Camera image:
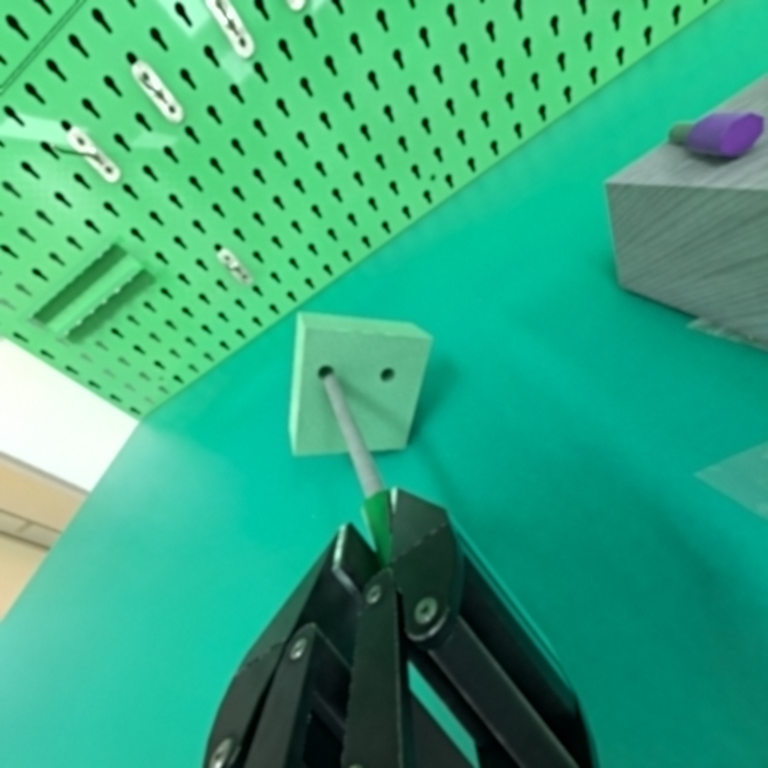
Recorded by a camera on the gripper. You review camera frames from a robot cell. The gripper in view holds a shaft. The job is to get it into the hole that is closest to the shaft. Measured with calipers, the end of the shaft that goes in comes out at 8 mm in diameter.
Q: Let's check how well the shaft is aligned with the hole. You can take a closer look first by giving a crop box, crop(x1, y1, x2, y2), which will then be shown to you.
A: crop(270, 340, 370, 440)
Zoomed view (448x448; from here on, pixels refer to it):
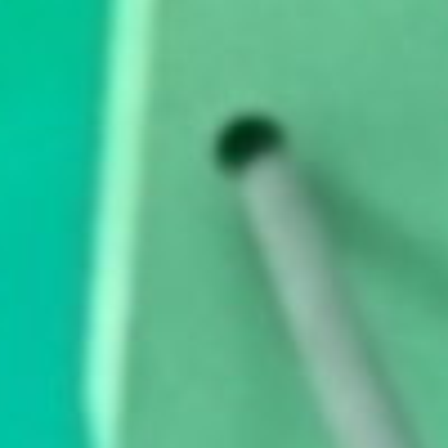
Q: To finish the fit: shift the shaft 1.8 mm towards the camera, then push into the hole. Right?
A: No. Tilt the shaft's tail end 6 degrees towards the camera, pivoting on its leading end. Then make that move, and slide it straight in.
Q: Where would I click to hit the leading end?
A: (267, 171)
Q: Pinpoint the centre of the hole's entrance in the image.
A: (251, 148)
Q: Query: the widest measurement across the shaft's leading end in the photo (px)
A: 48 px
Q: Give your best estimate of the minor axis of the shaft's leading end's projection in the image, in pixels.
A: 40 px
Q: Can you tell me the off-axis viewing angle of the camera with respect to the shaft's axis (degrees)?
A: 33 degrees
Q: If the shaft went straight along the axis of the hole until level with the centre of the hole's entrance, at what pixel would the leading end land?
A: (260, 157)
